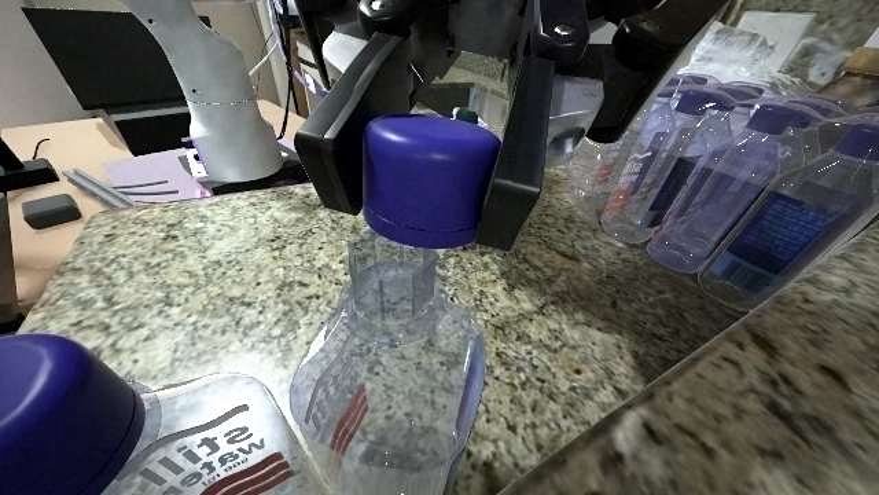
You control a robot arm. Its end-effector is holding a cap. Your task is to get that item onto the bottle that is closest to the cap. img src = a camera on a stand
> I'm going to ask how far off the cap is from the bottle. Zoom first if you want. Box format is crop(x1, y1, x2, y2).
crop(230, 80, 530, 380)
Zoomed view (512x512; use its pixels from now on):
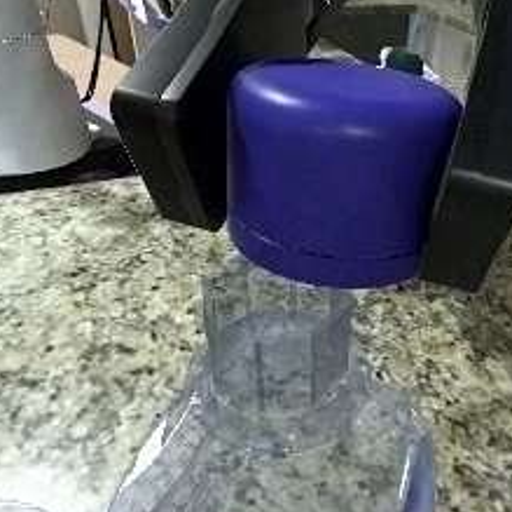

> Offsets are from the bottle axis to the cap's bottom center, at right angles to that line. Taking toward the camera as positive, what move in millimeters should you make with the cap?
-1.7 mm

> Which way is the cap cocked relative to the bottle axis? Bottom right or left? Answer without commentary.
Left

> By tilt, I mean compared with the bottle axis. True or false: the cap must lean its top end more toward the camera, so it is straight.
True

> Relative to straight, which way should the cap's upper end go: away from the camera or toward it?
Its upper end should go toward the camera.

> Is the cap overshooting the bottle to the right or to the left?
right

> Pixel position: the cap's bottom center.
(334, 232)

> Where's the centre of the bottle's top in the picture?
(276, 290)

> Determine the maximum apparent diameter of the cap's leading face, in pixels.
210 px

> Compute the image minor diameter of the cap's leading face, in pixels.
96 px

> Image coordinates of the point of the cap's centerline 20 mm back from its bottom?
(352, 83)

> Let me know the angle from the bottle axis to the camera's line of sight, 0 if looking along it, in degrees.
51°

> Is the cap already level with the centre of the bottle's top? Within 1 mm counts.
No

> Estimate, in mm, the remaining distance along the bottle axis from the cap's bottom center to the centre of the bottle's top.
11.6 mm

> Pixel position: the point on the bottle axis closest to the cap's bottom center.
(273, 225)

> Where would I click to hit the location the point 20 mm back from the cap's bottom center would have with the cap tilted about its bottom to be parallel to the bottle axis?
(341, 86)

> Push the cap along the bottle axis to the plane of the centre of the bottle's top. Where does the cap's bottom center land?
(331, 296)

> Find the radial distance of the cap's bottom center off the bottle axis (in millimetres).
8.7 mm
